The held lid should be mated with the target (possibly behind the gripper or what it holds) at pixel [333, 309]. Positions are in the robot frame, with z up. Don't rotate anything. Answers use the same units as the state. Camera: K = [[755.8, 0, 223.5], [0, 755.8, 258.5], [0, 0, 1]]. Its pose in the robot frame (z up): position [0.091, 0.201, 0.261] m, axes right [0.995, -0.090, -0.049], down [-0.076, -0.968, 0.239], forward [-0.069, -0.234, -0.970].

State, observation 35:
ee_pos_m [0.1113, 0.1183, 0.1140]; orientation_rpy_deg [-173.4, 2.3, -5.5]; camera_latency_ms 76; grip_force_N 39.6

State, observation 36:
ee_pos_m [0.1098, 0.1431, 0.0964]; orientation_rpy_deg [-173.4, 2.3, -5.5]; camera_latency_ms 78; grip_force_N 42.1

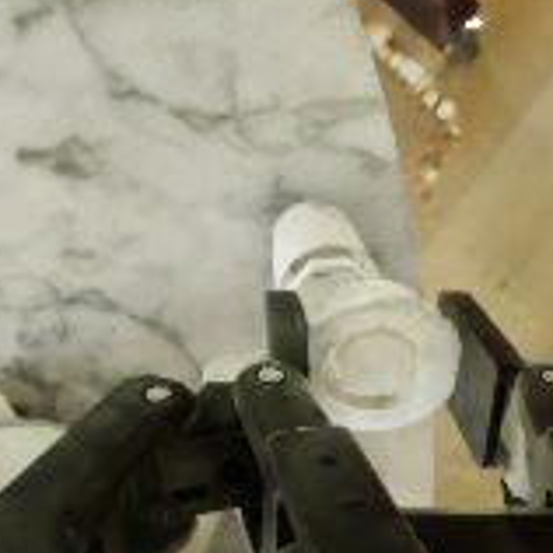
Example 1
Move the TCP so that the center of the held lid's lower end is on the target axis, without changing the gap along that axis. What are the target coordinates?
[0.1043, 0.1420, 0.0964]
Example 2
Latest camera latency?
78 ms
